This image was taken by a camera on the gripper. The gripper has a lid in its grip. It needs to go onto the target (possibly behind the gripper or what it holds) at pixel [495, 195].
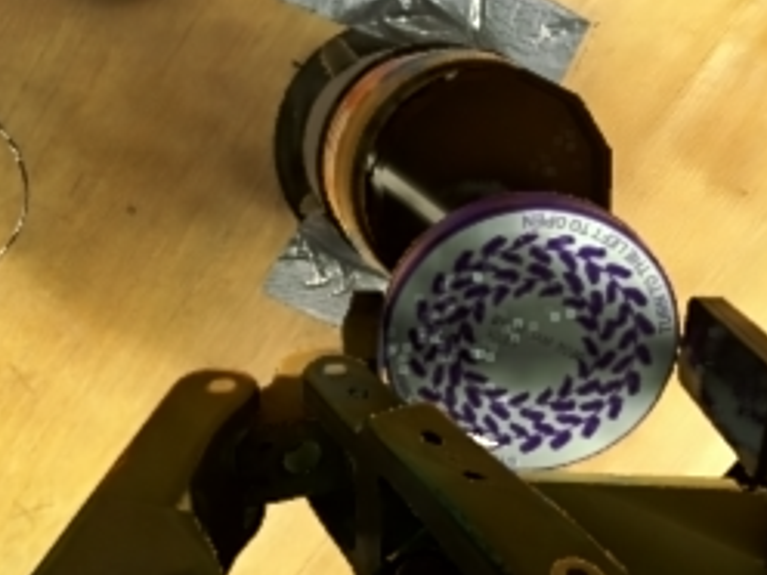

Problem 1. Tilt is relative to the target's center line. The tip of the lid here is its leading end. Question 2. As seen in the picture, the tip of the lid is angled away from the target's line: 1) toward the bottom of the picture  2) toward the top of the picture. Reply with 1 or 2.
2

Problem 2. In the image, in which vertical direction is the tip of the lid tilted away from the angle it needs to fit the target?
Up

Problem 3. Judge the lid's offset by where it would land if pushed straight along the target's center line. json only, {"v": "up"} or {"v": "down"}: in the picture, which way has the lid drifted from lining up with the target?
{"v": "down"}

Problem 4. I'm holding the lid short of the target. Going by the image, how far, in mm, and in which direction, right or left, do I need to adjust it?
3.7 mm, left

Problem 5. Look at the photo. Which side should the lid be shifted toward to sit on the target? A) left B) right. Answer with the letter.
A

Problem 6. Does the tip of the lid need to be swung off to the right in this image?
No.

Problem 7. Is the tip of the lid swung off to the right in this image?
Yes.
